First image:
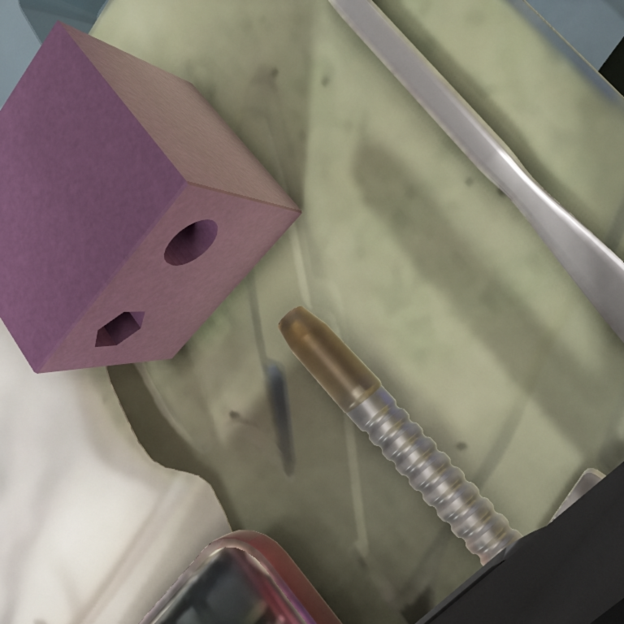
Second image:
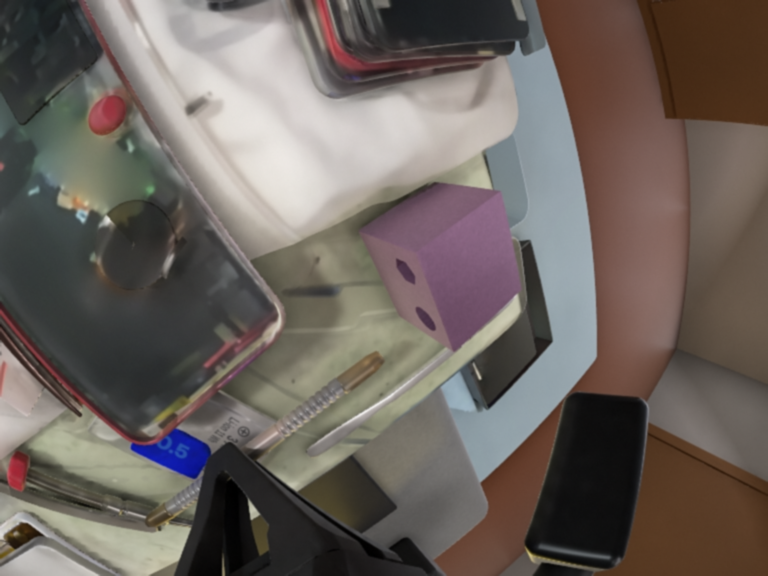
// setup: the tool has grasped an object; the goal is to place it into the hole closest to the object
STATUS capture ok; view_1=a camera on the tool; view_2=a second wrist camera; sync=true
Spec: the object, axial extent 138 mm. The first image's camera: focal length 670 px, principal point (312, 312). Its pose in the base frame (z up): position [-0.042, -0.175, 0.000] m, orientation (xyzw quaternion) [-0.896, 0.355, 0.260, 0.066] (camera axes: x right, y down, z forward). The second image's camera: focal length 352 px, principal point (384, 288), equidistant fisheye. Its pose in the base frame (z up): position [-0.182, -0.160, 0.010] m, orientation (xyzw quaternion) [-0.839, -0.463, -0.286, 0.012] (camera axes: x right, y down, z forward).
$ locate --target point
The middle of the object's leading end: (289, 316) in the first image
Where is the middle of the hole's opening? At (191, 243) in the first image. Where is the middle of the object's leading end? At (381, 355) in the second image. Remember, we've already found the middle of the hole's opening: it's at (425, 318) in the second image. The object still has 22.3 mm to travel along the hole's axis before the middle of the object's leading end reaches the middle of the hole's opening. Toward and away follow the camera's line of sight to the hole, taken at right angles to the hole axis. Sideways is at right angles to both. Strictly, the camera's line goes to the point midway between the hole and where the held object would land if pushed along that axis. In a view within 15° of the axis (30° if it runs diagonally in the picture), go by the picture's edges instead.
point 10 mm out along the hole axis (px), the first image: (221, 282)
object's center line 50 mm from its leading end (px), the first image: (491, 539)
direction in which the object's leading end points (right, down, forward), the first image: [-0.65, -0.71, 0.27]
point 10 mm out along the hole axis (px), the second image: (406, 334)
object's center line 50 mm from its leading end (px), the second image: (283, 430)
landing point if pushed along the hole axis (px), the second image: (422, 322)
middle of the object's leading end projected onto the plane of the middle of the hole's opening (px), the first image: (219, 228)

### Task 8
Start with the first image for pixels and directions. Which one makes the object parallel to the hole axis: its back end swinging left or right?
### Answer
left

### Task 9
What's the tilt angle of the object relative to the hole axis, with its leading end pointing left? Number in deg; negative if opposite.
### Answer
4

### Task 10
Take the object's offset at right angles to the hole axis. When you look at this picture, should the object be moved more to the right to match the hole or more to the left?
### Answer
left

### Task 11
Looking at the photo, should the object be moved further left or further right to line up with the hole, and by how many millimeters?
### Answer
Further left, 5.8 mm

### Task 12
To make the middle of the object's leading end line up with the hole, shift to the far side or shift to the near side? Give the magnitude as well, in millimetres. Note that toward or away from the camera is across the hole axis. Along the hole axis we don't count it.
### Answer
near side, 2.0 mm

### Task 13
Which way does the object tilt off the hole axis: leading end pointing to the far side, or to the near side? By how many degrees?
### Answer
near side, 1 degree

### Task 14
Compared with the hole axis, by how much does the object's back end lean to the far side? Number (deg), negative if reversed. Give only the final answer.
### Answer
1

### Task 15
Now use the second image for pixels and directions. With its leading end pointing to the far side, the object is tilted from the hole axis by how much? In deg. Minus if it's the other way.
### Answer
-4

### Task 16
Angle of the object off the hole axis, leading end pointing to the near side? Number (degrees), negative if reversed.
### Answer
4

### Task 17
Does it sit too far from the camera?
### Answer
Yes.

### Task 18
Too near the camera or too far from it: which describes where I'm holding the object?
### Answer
Too far from it.
